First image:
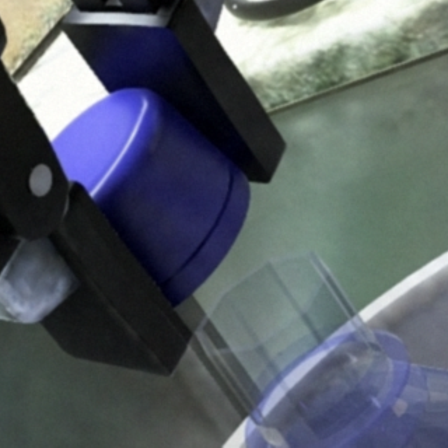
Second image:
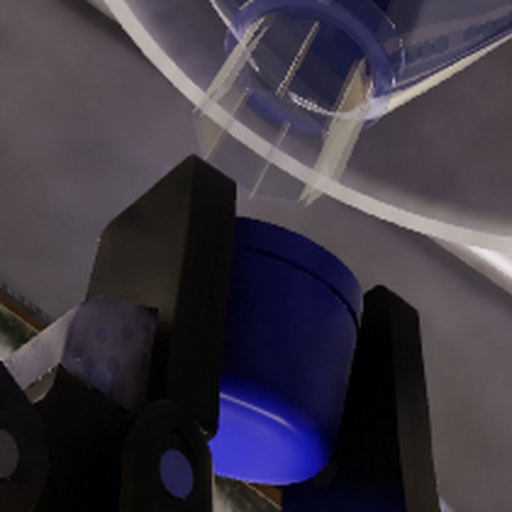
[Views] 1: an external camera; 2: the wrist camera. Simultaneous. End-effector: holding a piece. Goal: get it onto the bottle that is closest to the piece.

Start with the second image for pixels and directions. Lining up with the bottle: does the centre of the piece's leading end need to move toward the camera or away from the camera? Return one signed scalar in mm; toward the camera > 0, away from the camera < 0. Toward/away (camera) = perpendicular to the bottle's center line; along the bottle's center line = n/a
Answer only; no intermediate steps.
2.9
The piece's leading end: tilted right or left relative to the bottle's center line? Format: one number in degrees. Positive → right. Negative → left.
-10
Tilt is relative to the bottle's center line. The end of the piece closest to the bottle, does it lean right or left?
It leans left.
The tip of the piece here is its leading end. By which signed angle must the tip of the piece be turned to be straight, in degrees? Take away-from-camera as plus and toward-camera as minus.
+7°
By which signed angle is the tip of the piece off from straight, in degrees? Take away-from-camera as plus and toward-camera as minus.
-7°
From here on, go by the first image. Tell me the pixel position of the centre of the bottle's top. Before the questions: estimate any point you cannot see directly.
(261, 301)
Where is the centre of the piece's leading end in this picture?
(174, 244)
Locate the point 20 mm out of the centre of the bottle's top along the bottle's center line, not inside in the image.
(198, 209)
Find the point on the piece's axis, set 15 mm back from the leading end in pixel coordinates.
(110, 186)
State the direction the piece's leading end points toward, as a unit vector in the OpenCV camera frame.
[0.65, 0.66, 0.38]
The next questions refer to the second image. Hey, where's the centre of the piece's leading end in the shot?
(256, 277)
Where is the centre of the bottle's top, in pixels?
(263, 147)
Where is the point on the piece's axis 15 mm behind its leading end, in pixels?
(228, 380)
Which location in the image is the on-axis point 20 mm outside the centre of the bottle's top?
(214, 241)
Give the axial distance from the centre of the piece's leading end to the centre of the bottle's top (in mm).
19.7
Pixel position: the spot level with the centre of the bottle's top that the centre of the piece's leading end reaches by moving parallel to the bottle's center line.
(301, 181)
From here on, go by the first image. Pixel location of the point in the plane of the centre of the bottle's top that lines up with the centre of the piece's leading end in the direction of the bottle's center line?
(238, 336)
